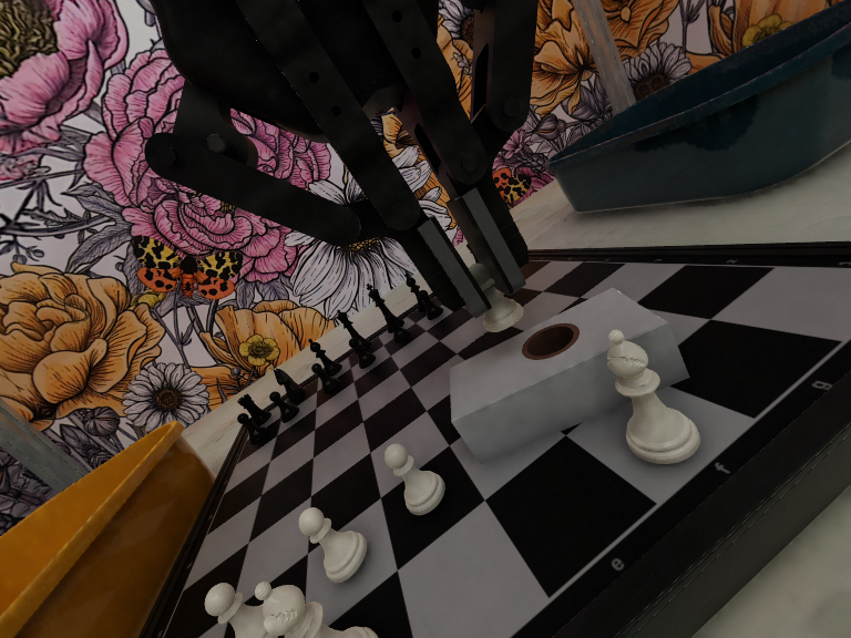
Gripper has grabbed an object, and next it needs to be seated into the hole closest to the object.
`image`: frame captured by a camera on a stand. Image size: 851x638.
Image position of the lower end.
(505, 320)

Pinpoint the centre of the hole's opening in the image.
(549, 340)

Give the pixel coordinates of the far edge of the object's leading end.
(501, 313)

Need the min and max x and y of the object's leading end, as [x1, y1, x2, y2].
[486, 308, 524, 333]

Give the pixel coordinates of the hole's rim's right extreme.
(572, 330)

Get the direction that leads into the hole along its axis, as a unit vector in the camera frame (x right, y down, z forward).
[0.52, 0.80, 0.29]

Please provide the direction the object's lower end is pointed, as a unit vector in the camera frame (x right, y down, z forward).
[0.53, 0.79, 0.30]

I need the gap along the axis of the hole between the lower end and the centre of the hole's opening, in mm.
13.6

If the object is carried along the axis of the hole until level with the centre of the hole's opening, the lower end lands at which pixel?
(520, 347)

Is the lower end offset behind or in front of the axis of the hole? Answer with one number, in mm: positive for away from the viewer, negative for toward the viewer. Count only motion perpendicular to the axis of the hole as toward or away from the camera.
5.0

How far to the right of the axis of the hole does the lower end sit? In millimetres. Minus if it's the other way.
-11.1

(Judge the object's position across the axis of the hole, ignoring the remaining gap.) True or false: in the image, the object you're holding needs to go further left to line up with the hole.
False

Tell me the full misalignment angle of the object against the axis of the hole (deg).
1
